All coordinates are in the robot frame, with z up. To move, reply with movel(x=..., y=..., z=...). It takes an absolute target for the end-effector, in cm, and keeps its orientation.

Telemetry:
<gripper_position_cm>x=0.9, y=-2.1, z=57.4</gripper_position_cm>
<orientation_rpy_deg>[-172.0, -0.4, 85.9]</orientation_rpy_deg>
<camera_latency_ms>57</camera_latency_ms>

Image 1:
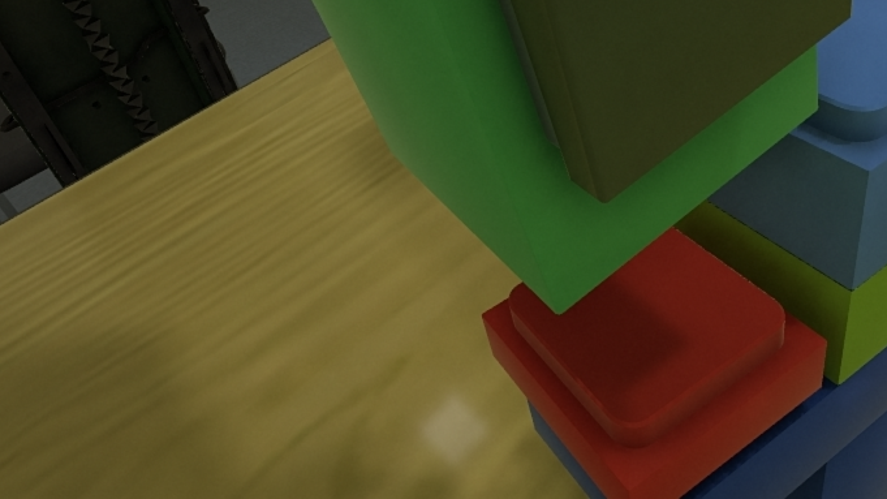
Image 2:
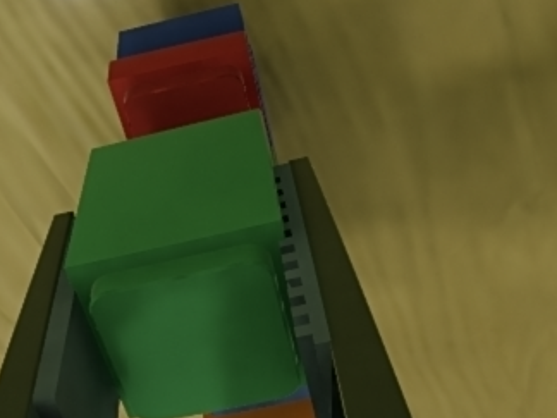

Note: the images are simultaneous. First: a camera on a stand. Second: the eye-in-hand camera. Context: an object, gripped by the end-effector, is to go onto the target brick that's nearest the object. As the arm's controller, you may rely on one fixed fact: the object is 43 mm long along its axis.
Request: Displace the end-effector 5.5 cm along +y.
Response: movel(x=0.9, y=3.4, z=57.4)

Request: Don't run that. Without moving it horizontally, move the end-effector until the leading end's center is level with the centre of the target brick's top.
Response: movel(x=0.9, y=-2.1, z=54.4)
